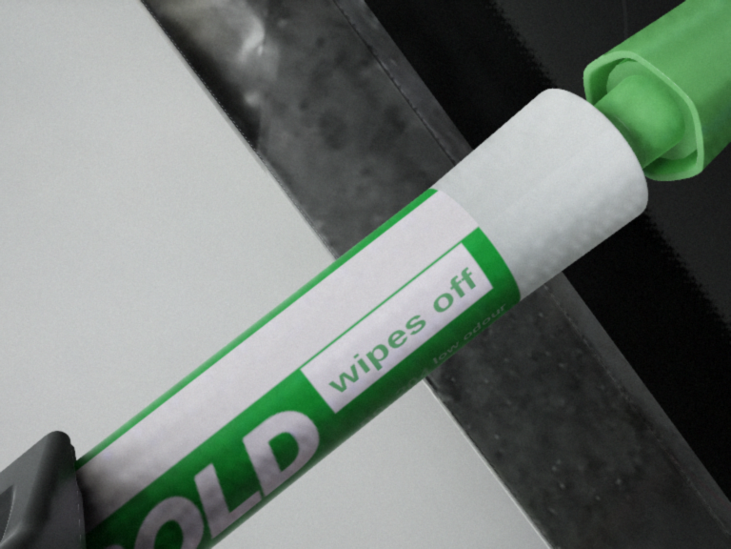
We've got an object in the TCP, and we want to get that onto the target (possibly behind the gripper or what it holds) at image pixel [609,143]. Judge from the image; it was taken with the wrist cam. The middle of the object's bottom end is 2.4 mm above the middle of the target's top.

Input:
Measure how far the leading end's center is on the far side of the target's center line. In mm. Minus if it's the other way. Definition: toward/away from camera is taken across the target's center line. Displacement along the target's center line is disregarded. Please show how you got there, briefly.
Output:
Leading end at x=590, y=153, target at x=609, y=143
Gap along the axis ≈ 2.4 mm
Pushed straight on, it lands at x=604, y=142
Its miss has a component of 2.6 px further from the camera
Scale that way ≈ 4.44 px/mm
Offset = 2.6 / 4.44 = 0.6 mm
Final answer: 0.6
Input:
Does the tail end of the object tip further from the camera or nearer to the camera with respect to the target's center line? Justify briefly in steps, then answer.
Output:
If it were straight, the object would be seen about 61° from end-on
It's seen about 66° from end-on
Its tail end leans 66 - 61 = 5° further from the camera, so its leading end points nearer to the camera
Final answer: further
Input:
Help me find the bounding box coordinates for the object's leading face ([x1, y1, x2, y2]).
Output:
[537, 87, 649, 215]
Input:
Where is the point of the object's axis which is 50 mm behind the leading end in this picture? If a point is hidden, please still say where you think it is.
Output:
x=262, y=410
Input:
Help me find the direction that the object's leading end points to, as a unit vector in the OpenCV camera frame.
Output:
[0.79, -0.61, 0.09]
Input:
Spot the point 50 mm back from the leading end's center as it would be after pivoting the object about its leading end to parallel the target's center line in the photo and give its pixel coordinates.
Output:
x=260, y=413
